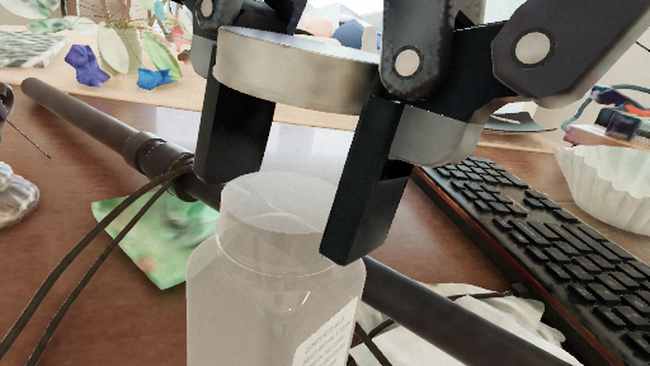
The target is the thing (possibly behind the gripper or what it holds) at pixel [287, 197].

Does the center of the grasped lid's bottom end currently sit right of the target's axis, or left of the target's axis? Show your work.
Bottom at (309, 90), target at (287, 197)
Gap along the axis ≈ 30.8 mm
Pushed straight on, it lands at (293, 200)
Its miss has a component of 6.1 px right
Scale that way ≈ 3.58 px/mm
Offset = 6.1 / 3.58 = 1.7 mm
So: Right
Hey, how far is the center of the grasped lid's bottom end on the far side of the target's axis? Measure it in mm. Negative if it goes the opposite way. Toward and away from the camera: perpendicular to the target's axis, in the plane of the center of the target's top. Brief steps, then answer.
Bottom at (309, 90), target at (287, 197)
Gap along the axis ≈ 30.8 mm
Pushed straight on, it lands at (293, 200)
Its miss has a component of 2.0 px closer to the camera
Scale that way ≈ 1.71 px/mm
Offset = 2.0 / 1.71 = 1.2 mm
So: -1.2
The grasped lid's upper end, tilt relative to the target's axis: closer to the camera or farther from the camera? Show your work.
If it were straight, the grasped lid would be seen about 78° from end-on
It's seen about 80° from end-on
Its upper end leans 80 - 78 = 2° farther from the camera, so its bottom points closer to the camera
So: Farther
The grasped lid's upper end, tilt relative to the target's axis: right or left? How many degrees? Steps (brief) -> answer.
Bottom at (309, 90)
10 mm back along its center line: (316, 47)
If it were straight, that would be at (315, 47)
The difference has a component of 1.7 px right
At about 4.3 px/mm, that's 1.7 / 4.3 = 0.4 mm
Its upper end leans asin(0.4 / 10) = 2° that way, so its bottom points left
So: 2° right
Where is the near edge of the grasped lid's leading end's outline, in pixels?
(307, 110)
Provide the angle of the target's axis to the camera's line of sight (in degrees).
62
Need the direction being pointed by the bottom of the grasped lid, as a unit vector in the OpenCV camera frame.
[-0.20, 0.90, 0.38]
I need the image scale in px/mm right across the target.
3.6
